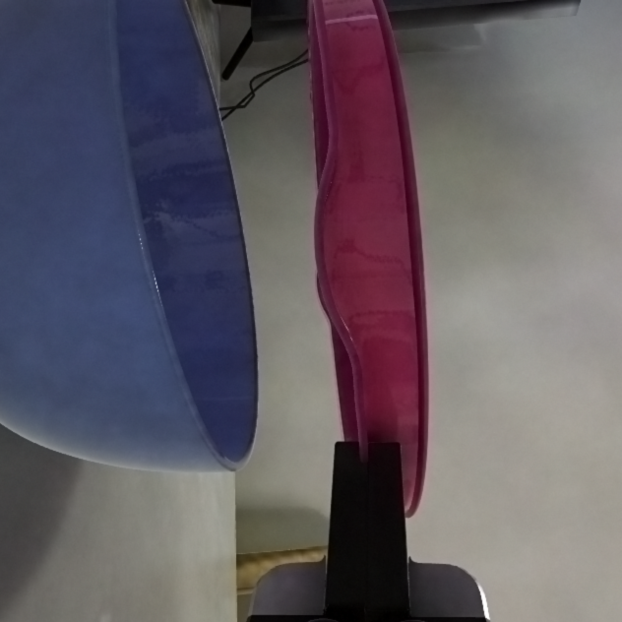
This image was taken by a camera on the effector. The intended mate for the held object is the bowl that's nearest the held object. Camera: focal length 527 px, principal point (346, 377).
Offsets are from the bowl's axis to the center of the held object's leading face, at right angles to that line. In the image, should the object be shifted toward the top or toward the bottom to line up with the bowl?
Toward the top
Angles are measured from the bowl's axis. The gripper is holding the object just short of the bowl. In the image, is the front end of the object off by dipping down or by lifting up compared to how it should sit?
up
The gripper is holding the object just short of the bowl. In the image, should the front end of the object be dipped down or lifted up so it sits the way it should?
down
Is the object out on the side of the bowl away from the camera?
Yes
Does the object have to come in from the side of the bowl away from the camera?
Yes
